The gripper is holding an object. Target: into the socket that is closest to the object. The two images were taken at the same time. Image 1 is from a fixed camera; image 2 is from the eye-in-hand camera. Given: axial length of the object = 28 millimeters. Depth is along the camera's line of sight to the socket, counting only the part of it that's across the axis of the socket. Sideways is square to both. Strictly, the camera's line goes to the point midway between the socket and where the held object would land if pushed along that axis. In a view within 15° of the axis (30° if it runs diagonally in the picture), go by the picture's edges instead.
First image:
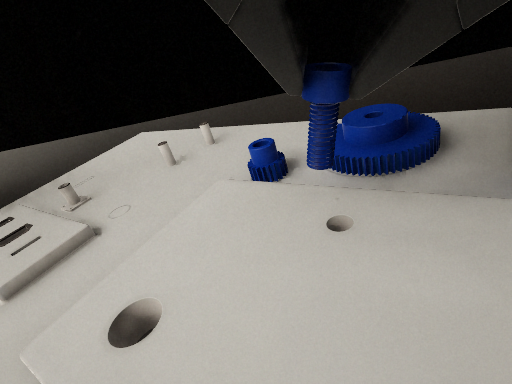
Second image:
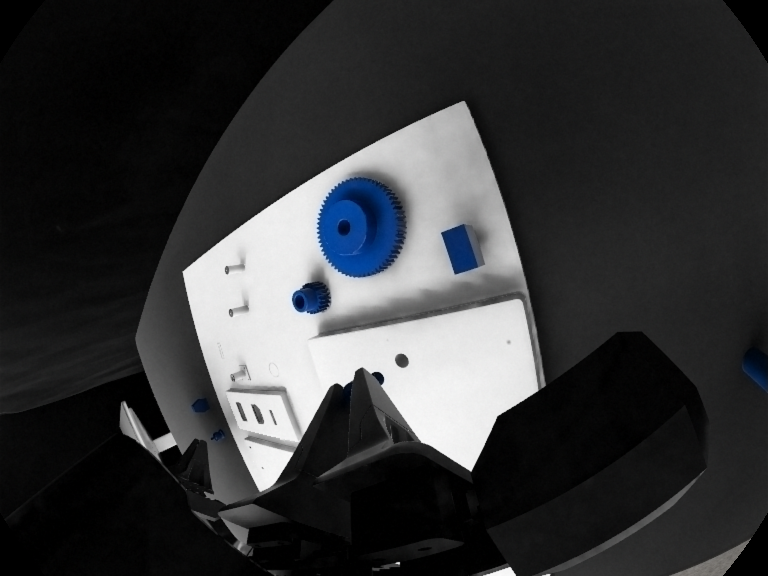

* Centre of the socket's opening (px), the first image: [339, 222]
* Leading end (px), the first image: [319, 163]
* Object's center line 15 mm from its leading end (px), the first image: [323, 116]
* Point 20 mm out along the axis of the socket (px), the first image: [331, 172]
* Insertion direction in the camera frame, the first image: [0.27, 0.83, 0.48]
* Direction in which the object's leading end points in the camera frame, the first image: [0.04, 0.85, 0.53]
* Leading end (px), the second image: [377, 378]
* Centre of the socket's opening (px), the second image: [401, 360]
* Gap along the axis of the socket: 23.9 mm
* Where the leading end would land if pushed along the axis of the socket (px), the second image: [398, 363]
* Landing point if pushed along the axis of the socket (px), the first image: [330, 223]
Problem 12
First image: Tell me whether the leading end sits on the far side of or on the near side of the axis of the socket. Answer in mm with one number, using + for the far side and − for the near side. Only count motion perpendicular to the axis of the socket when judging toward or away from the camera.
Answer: 0.1
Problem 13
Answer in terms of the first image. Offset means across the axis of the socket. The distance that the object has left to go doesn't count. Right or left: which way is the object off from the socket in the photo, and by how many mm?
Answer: Left, 3.0 mm
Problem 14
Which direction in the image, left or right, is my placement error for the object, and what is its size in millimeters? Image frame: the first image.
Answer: Left, 3.0 mm
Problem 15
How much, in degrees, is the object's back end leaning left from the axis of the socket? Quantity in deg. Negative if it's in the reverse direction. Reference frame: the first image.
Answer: -14
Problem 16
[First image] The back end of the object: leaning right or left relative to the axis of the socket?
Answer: Right
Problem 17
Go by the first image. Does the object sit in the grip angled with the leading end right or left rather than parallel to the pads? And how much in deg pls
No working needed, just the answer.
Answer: 3 deg right
